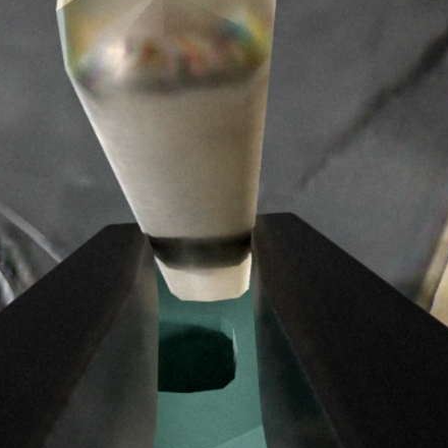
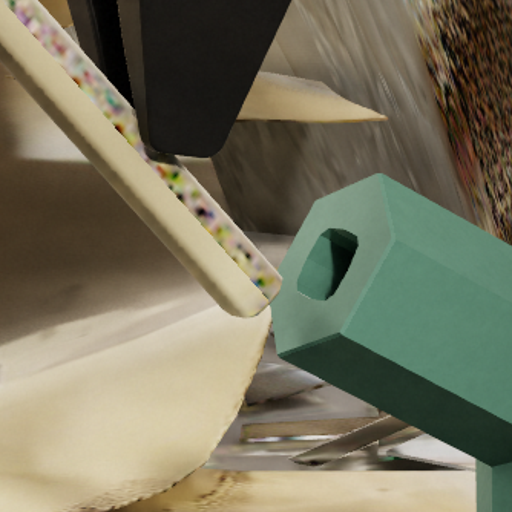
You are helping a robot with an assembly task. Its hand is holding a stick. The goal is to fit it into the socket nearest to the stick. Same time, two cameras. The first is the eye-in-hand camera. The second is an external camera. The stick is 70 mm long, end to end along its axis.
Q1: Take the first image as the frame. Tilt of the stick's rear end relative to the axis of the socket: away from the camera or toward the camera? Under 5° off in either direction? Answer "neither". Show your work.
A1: If it were straight, the stick would be seen about 30° from end-on
It's seen about 11° from end-on
Its rear end leans 30 - 11 = 19° toward the camera, so its leading end points away from the camera
Final answer: toward
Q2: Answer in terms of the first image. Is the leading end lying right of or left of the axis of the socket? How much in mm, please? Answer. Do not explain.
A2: 4.0 mm right
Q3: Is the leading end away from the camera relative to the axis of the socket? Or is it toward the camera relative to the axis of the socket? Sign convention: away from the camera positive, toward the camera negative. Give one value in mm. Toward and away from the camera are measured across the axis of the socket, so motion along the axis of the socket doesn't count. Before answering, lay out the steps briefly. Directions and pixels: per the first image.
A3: The first image: leading end at (208, 268), socket at (187, 352)
The second image: leading end at (258, 300), socket at (327, 264)
Let g be the gap along the axis, d the offset away from the first image's camera, and s the offset to the right in the first image
s ≈ 4.0 mm
In the first image it looks 10.4 mm out along the axis: 0.41 g + 0.91 d - 0.04 s = 10.4
In the second image it looks 6.3 mm out along the axis: 0.88 g - 0.08 d + 0.46 s = 6.3
Solving: g = 5.9 mm, d = 9.0 mm
Final answer: +9.0
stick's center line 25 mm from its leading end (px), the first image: (201, 222)
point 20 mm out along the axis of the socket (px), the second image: (217, 205)
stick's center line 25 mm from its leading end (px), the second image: (152, 181)
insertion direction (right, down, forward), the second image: [0.84, 0.43, 0.33]
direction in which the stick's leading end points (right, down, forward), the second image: [0.65, 0.69, 0.31]
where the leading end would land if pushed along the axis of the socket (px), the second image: (289, 316)
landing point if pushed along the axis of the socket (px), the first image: (210, 289)
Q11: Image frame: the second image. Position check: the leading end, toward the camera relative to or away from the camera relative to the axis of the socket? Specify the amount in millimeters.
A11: 2.6 mm away
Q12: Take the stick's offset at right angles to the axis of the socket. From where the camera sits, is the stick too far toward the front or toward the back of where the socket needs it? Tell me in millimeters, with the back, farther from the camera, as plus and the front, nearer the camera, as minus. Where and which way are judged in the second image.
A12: +2.6 mm
